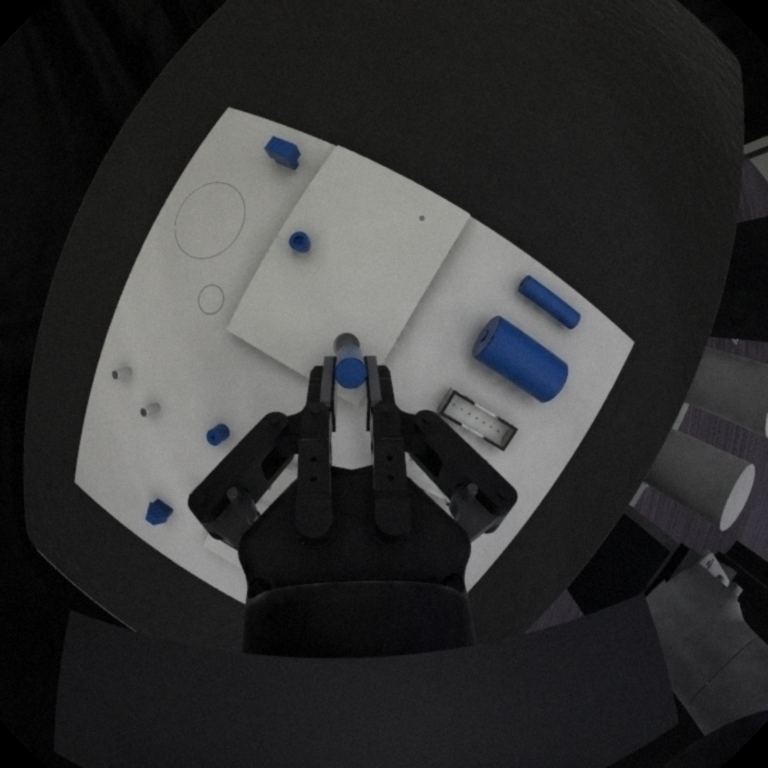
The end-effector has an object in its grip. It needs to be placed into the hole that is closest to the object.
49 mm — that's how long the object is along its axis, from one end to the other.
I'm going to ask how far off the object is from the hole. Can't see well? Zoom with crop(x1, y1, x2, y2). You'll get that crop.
crop(320, 290, 420, 390)
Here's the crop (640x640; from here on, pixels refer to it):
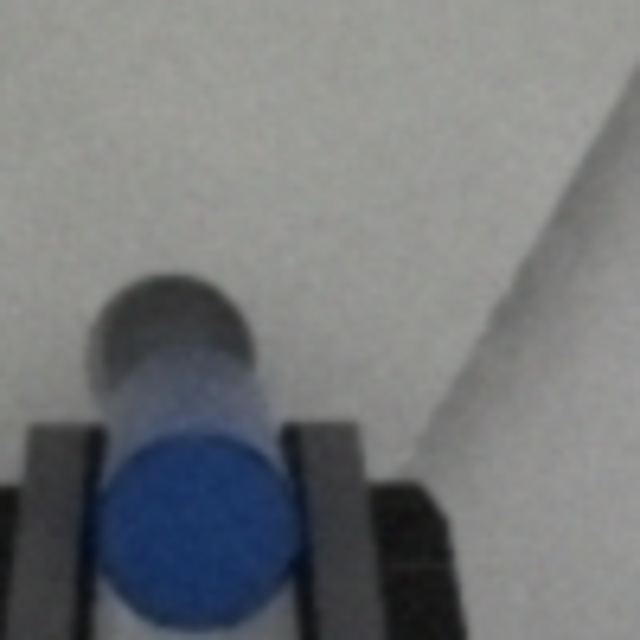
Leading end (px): (190, 425)
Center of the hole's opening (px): (169, 359)
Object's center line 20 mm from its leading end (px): (192, 464)
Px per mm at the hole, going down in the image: 10.0
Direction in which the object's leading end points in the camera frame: [-0.11, -0.25, 0.96]
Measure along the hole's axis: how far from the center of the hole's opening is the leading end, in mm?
Hard to tell from nearly end-on: probably 1 to 24 mm. A side view would help.
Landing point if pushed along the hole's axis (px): (194, 422)
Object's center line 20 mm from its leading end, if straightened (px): (169, 442)
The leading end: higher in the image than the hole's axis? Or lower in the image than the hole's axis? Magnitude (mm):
6 mm lower
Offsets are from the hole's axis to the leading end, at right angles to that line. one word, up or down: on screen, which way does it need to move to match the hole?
up
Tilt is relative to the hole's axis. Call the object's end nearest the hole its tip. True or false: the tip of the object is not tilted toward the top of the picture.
False
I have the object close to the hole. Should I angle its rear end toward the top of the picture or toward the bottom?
Top
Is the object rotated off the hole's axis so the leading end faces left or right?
Left
